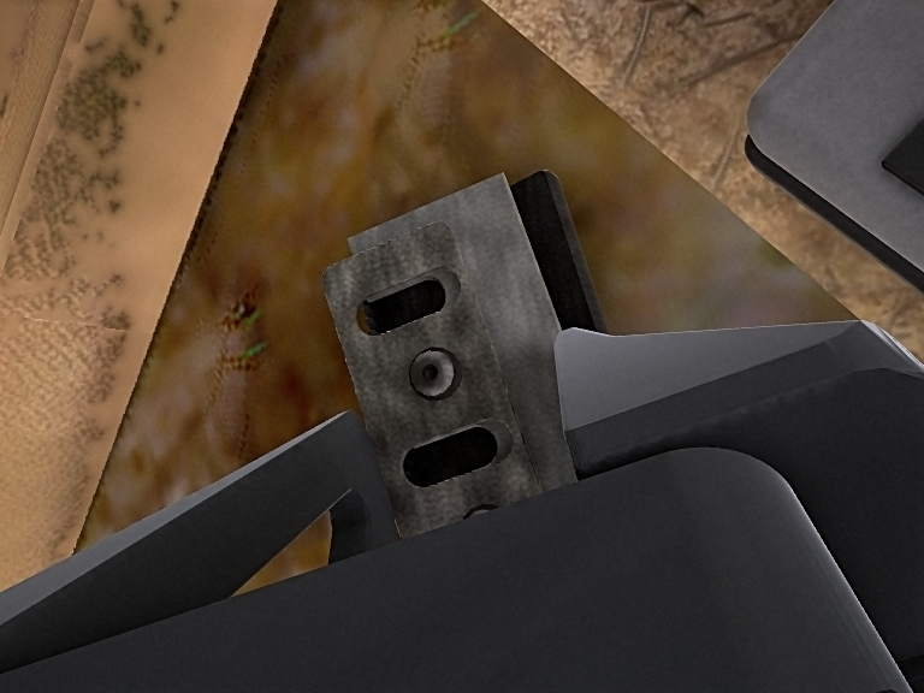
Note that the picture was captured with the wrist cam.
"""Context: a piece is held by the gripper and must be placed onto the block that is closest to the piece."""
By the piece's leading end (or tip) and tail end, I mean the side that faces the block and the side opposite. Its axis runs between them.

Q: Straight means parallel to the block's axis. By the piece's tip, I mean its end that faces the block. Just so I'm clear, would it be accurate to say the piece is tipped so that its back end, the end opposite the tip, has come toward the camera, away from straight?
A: Yes
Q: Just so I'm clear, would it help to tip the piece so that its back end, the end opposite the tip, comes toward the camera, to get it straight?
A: No
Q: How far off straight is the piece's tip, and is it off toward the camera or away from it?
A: 17°, away from the camera
